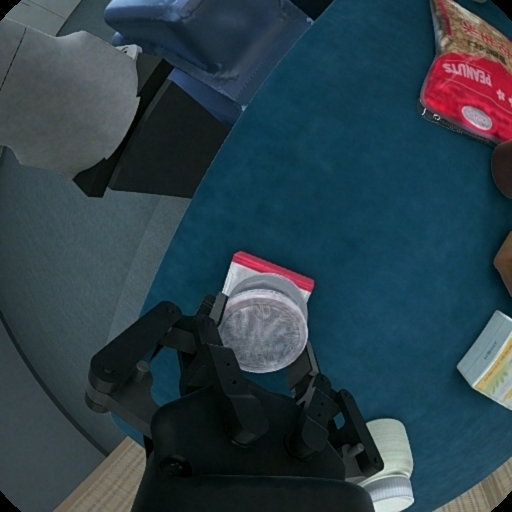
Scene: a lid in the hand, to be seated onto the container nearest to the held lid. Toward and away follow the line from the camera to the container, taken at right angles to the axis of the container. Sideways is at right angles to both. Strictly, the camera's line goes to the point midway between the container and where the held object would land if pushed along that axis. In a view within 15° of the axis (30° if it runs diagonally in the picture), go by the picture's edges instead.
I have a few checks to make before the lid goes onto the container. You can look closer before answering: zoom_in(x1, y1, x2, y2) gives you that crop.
zoom_in(180, 260, 320, 400)
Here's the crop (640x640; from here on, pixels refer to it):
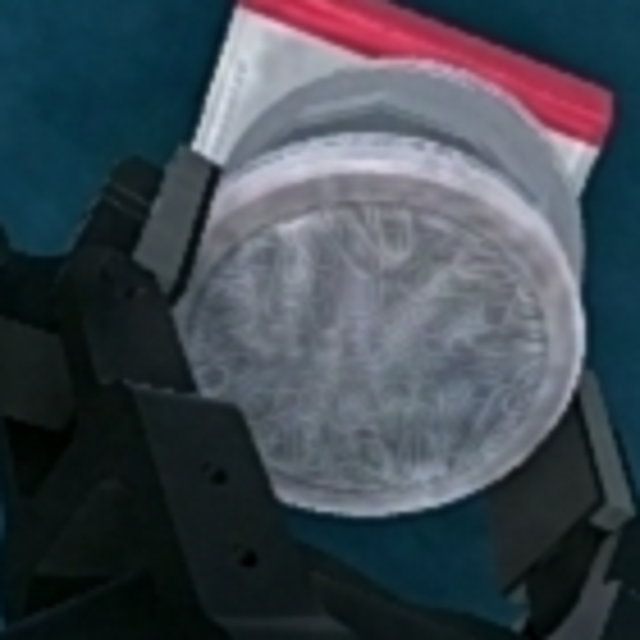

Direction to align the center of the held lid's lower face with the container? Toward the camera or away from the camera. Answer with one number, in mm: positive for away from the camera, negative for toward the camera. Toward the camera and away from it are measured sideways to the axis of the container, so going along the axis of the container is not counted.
-3.5

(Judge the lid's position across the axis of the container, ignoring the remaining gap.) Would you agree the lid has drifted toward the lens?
No

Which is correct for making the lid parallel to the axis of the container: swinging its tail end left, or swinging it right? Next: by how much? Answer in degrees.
left, 14 degrees

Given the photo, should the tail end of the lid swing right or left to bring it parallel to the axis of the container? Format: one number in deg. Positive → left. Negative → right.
14

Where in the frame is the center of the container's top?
(379, 275)

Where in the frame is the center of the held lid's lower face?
(366, 323)

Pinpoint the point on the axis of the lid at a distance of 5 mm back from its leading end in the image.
(366, 341)

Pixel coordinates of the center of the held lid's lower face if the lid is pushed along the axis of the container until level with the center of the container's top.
(379, 297)

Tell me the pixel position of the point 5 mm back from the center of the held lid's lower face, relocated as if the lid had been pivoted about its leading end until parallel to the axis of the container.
(358, 338)

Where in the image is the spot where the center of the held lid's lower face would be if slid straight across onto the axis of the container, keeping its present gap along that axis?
(365, 299)
